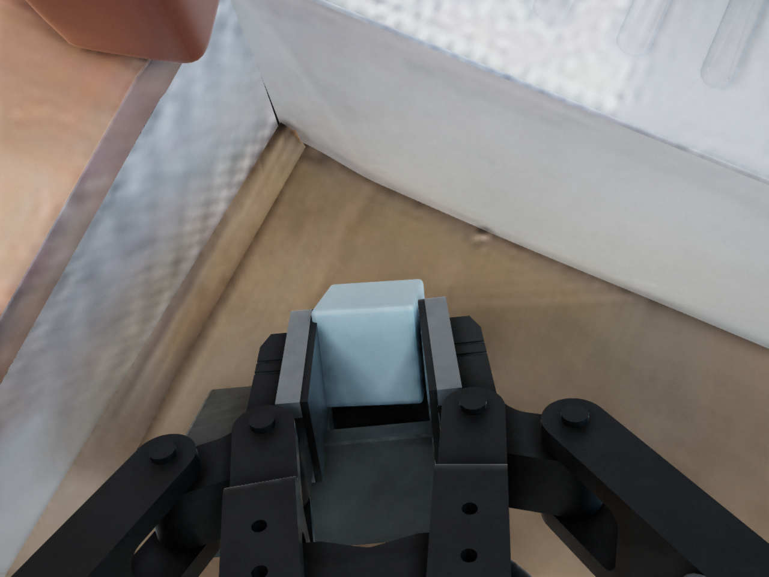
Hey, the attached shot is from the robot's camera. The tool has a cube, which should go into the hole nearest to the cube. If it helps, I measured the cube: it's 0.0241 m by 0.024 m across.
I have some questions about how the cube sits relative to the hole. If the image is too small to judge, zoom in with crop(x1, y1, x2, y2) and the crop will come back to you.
crop(270, 240, 510, 480)
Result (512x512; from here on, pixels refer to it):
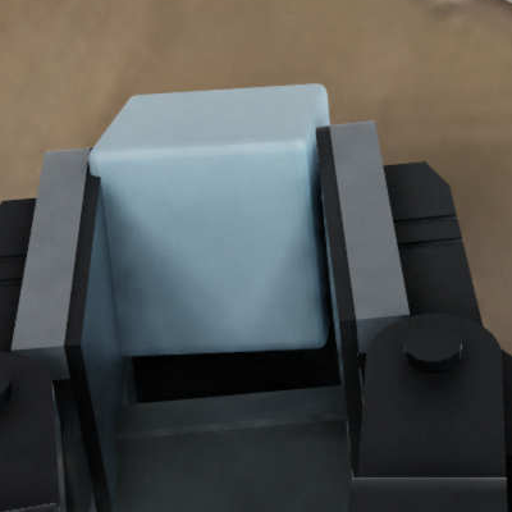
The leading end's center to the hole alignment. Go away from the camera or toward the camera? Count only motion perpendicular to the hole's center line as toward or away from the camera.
Toward
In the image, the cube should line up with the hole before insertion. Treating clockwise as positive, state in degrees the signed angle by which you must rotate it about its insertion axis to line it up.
-7.7°
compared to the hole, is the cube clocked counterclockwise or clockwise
clockwise
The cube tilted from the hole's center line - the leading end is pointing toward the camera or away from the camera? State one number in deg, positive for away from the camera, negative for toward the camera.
0.3
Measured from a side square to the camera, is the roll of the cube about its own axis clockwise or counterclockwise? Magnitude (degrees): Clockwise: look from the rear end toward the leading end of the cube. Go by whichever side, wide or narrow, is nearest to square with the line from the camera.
Clockwise, 10.2 deg
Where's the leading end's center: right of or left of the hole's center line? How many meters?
0.000 m
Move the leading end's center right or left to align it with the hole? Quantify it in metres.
0.000 m
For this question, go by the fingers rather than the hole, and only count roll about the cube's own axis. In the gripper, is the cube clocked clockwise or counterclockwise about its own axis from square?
Clockwise
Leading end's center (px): [233, 314]
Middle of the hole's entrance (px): [234, 347]
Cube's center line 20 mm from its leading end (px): [215, 149]
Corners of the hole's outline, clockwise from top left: [127, 315], [342, 296], [356, 383], [112, 406]
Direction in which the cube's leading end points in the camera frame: [0.10, 0.96, 0.25]
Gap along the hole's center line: 0.003 m
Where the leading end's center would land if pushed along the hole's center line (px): [235, 336]
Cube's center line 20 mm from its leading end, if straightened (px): [216, 149]
